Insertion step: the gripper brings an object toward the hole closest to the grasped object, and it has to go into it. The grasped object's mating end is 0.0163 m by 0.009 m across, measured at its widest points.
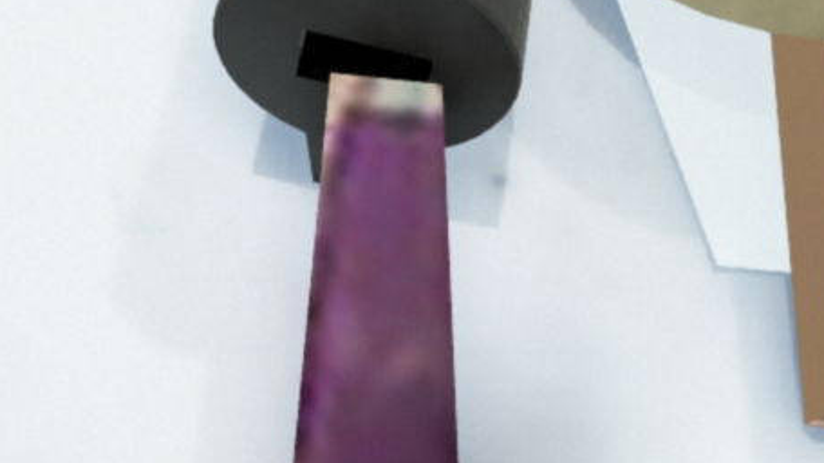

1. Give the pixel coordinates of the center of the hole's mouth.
[366, 69]
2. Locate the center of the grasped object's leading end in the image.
[384, 97]
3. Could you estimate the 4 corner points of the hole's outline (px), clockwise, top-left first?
[301, 28], [440, 62], [424, 106], [295, 75]
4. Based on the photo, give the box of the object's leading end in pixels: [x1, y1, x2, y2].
[330, 72, 442, 120]
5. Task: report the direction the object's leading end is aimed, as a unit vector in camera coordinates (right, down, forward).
[0.01, -0.91, 0.41]
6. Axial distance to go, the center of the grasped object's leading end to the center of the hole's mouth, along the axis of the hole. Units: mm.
2.3 mm
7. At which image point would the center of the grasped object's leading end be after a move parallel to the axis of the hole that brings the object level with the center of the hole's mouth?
[387, 82]
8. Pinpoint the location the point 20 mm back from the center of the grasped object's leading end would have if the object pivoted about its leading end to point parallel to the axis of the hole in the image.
[358, 237]
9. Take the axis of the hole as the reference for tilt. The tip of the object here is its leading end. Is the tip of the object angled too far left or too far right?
Too far left
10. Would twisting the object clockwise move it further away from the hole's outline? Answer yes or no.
No
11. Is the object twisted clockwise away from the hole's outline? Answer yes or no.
No
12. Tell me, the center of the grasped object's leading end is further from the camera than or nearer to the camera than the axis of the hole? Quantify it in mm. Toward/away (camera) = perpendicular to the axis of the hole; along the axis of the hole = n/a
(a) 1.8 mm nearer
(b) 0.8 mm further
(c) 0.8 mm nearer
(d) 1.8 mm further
d
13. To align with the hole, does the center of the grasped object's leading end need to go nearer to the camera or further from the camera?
nearer
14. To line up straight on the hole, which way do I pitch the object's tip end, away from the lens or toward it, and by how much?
Toward the lens, 1.8°
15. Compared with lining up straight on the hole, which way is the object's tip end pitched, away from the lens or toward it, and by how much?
Away from the lens, 1.8°
